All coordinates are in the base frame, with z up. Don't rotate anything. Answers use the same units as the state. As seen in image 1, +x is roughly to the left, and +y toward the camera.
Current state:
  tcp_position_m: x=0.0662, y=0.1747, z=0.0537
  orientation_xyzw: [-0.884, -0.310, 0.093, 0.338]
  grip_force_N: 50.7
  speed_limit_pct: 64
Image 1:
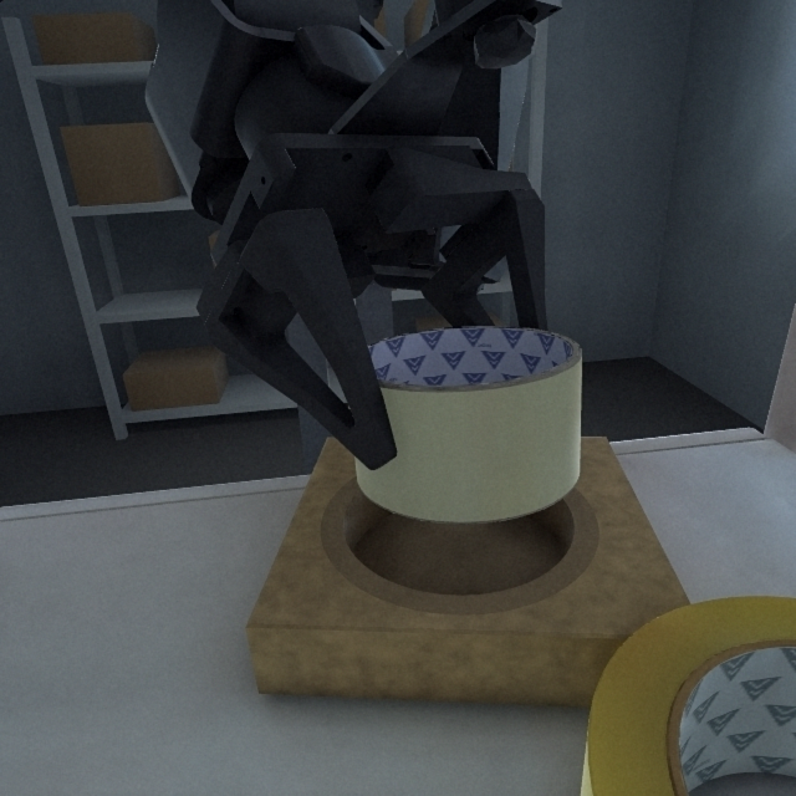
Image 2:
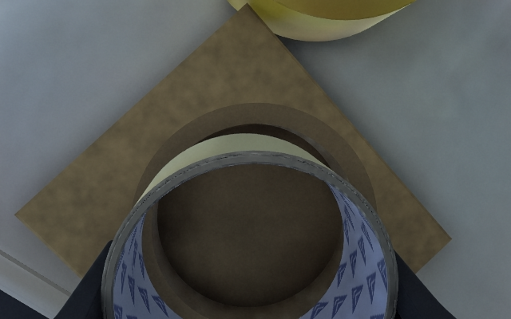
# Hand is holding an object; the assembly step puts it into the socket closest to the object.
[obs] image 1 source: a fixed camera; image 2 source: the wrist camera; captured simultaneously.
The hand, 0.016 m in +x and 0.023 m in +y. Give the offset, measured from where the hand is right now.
x=0.0160, y=0.0230, z=0.0000
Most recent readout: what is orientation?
[-0.884, -0.310, 0.093, 0.338]
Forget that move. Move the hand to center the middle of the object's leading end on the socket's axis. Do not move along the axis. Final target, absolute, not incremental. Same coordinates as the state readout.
x=0.0709, y=0.1800, z=0.0537
